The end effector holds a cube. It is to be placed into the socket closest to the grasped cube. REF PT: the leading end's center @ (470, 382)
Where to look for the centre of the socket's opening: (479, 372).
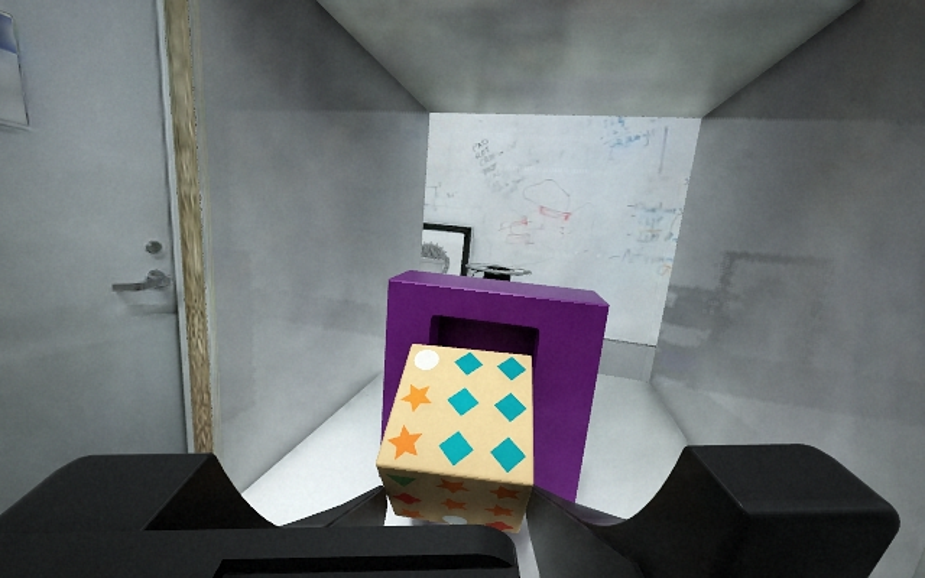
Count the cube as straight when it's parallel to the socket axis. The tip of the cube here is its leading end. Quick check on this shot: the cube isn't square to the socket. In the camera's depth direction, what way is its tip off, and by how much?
Toward the camera, 29.5°
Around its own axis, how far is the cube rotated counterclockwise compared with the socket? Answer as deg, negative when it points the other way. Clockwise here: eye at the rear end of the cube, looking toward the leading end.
0.7
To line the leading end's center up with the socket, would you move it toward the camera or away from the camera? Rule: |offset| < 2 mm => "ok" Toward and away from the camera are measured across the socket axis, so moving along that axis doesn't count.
ok
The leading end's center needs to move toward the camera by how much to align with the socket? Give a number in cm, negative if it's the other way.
-0.03
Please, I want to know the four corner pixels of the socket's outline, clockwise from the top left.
(430, 313), (541, 328), (527, 430), (423, 412)
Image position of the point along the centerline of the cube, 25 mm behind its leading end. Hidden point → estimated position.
(464, 427)
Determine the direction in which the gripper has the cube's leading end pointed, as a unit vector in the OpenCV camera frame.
[0.13, -0.65, 0.75]
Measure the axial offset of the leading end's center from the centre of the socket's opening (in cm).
1.53 cm
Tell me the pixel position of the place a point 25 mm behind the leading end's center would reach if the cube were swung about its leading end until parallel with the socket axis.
(462, 405)
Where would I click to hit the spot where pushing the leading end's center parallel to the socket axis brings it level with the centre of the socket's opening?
(473, 370)
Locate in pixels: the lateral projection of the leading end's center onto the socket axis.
(476, 384)
